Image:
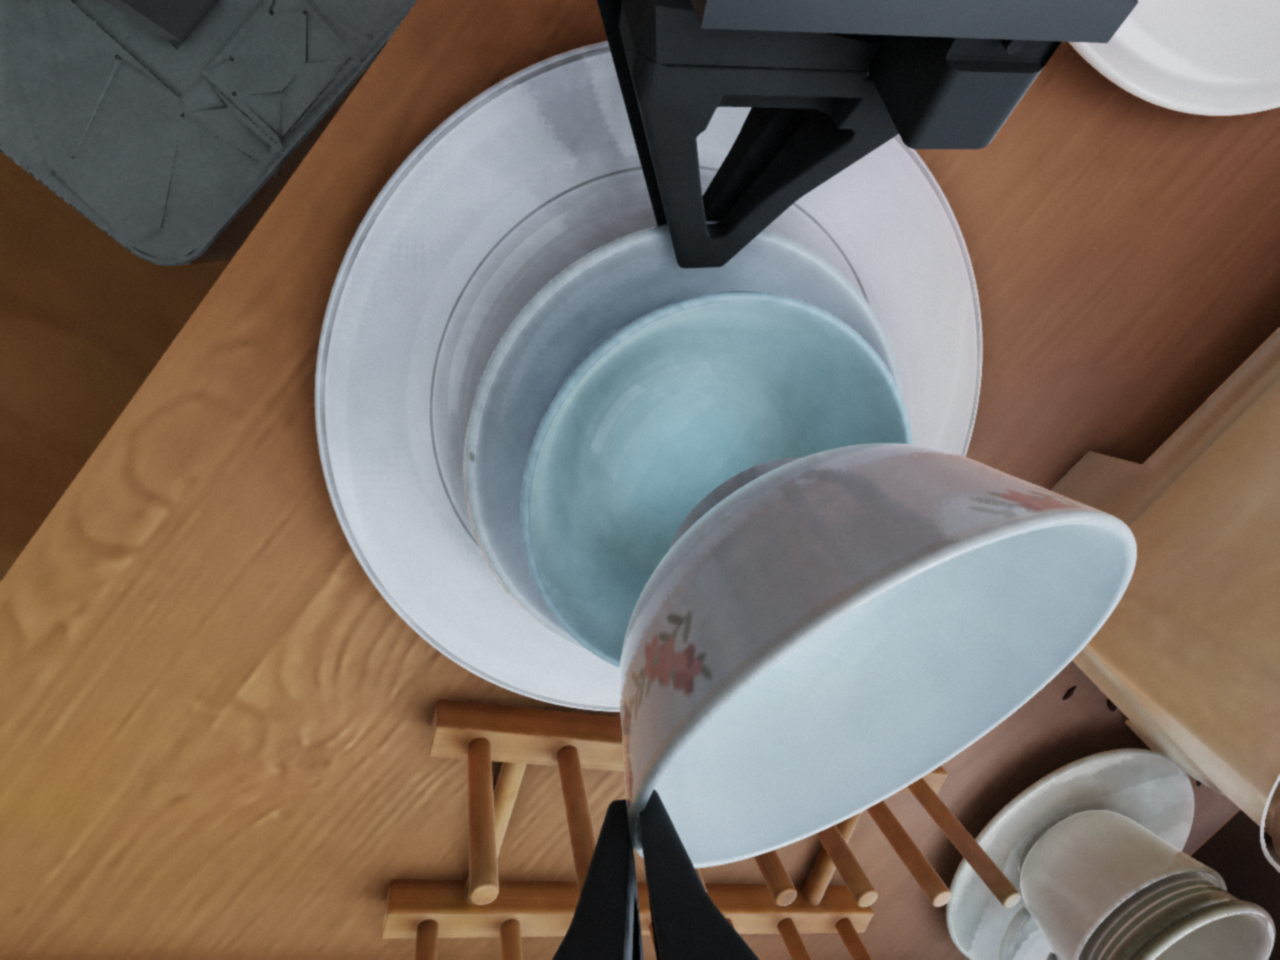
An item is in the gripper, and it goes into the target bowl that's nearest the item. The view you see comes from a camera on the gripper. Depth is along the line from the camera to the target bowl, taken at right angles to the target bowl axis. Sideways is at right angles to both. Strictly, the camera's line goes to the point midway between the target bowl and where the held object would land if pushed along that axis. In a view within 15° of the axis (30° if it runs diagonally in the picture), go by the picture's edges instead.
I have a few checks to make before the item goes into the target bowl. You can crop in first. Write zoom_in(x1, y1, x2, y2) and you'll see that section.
zoom_in(410, 150, 1030, 770)
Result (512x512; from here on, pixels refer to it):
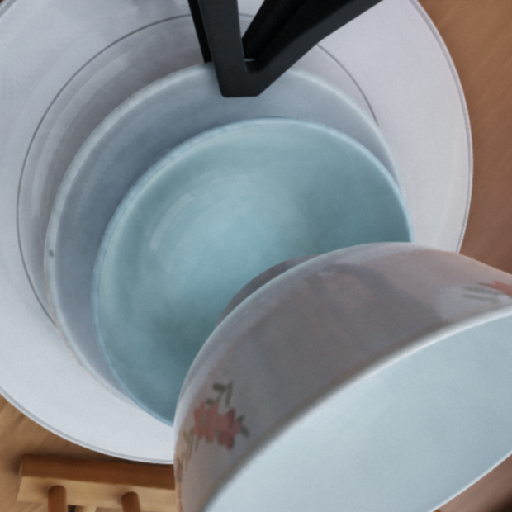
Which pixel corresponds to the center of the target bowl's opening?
[264, 292]
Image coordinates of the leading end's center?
[284, 315]
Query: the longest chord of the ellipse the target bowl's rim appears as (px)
329
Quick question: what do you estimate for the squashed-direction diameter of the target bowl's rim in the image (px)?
284
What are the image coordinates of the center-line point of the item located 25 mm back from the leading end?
[326, 374]
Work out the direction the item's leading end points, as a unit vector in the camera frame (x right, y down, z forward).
[-0.37, -0.63, 0.68]
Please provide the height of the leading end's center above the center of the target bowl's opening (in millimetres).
11.7
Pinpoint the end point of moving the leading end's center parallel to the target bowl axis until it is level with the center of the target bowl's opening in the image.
[271, 301]
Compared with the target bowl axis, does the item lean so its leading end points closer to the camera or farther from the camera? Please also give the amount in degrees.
22.3° closer
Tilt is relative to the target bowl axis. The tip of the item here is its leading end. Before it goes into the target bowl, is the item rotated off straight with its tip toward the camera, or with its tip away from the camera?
It's rotated with its tip toward the camera.
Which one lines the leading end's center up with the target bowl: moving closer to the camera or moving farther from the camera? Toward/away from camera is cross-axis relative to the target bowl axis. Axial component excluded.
Closer
